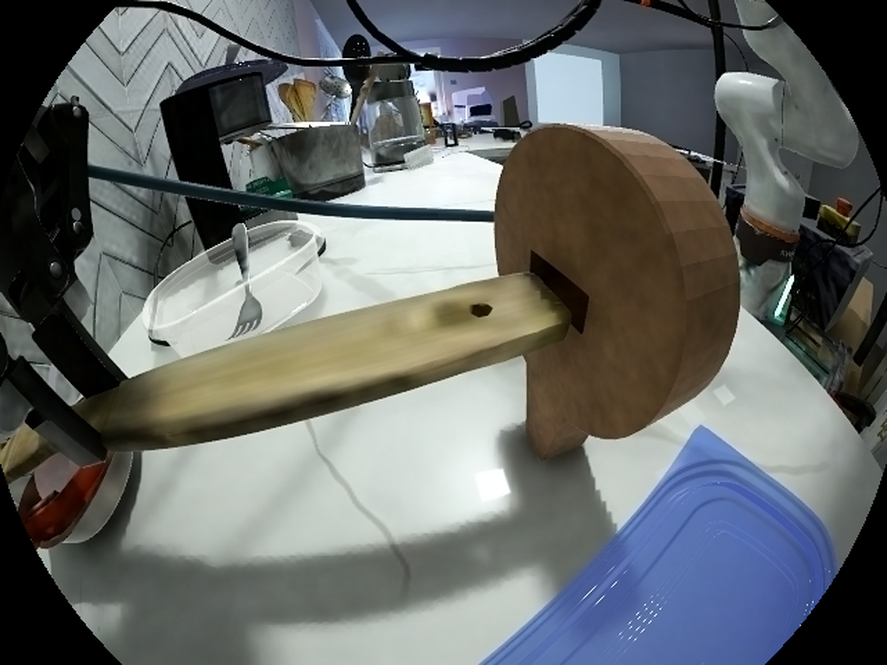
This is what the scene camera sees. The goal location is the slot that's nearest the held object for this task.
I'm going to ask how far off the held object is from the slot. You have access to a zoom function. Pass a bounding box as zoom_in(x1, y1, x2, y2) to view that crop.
zoom_in(290, 120, 730, 560)
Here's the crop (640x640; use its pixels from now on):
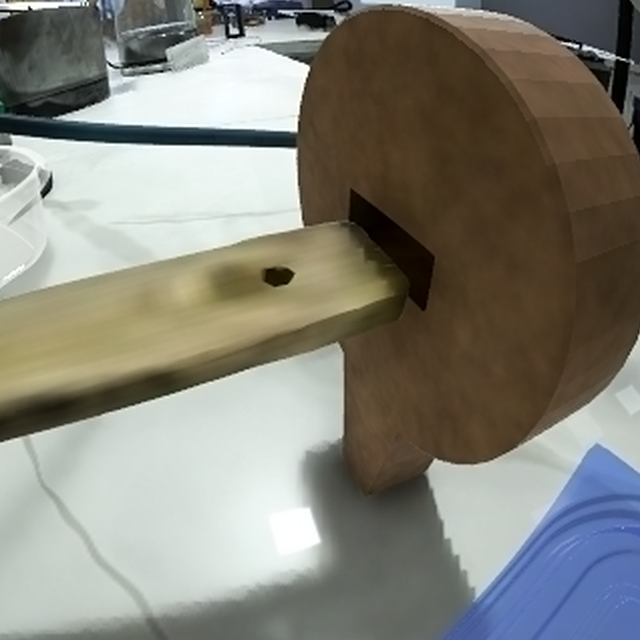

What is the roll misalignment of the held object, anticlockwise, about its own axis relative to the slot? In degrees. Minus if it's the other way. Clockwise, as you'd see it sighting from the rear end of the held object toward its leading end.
-5

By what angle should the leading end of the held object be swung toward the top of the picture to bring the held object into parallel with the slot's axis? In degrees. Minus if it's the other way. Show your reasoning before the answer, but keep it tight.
Leading end at (382, 264)
50 mm back along its center line: (85, 334)
If it were straight, that would be at (87, 341)
The difference has a component of 7.2 px toward the top of the picture
At about 6.55 px/mm, that's 7.2 / 6.55 = 1.1 mm
Its rear end leans asin(1.1 / 50) = 1° that way, so its leading end points toward the bottom of the picture
Final answer: 1
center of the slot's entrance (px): (385, 244)
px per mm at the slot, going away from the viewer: 2.8
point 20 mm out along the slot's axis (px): (279, 270)
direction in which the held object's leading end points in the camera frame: [0.96, -0.23, 0.13]
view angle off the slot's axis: 60°
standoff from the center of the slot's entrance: 2.1 mm
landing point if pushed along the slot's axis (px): (392, 261)
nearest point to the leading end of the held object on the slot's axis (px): (375, 247)
